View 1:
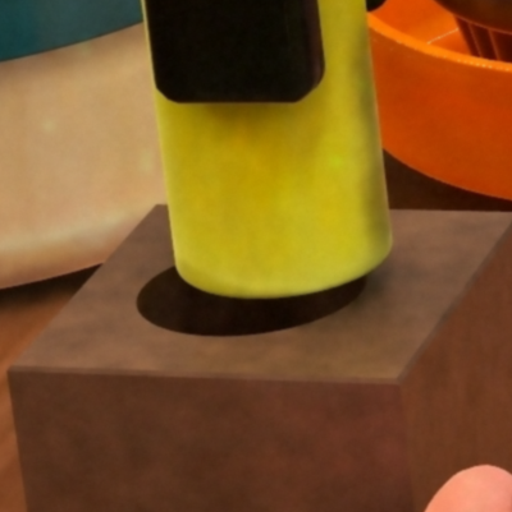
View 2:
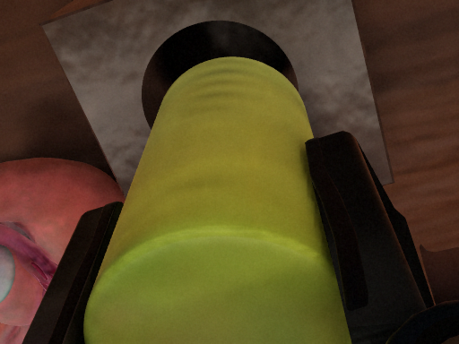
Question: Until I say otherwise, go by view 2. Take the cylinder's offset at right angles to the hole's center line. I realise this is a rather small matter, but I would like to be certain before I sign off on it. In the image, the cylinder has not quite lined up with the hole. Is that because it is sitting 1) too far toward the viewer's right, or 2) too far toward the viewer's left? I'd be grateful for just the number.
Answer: 1
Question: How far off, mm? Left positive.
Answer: -3 mm
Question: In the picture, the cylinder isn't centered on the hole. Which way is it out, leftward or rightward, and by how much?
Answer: Rightward, 3 mm
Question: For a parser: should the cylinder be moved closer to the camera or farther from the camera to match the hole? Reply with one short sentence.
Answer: It should be moved closer to the camera.
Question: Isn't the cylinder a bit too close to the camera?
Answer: No
